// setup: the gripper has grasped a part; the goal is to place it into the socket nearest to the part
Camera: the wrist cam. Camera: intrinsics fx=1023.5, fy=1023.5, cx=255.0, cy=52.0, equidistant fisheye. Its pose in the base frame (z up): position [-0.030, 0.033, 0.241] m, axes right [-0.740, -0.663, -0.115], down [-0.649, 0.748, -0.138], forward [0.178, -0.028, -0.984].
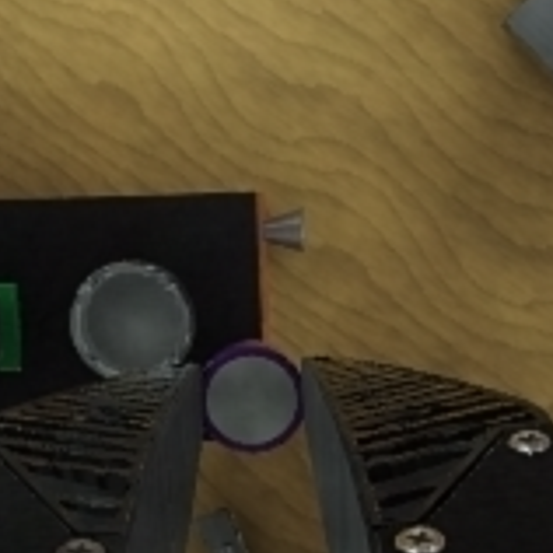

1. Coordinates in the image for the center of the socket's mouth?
(129, 323)

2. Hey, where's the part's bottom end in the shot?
(252, 391)

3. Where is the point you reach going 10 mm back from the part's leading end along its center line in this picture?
(251, 400)

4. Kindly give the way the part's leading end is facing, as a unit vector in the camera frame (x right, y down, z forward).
[0.01, 0.19, 0.98]

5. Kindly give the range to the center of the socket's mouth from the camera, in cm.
19.2 cm

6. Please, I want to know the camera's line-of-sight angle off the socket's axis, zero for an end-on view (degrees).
15 degrees

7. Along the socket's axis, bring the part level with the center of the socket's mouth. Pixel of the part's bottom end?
(259, 379)

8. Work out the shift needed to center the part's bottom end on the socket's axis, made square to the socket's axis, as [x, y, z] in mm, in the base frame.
[24.7, 8.9, 0.0]

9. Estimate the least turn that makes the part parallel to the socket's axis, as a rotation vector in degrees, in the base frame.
[-6, 3, 0]

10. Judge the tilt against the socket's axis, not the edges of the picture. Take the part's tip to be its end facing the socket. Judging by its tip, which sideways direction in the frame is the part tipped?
Left

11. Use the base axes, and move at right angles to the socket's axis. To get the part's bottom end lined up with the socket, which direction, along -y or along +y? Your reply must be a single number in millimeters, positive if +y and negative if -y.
9

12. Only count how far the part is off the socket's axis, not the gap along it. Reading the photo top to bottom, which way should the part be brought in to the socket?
Toward the top

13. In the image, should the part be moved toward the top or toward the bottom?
Top

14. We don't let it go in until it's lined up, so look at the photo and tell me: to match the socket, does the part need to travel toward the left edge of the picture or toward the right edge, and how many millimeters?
Toward the left edge, 24 mm

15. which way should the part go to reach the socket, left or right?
left

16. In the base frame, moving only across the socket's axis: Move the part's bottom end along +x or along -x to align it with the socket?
+x

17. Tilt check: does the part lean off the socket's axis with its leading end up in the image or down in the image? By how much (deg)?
Down, 3 degrees
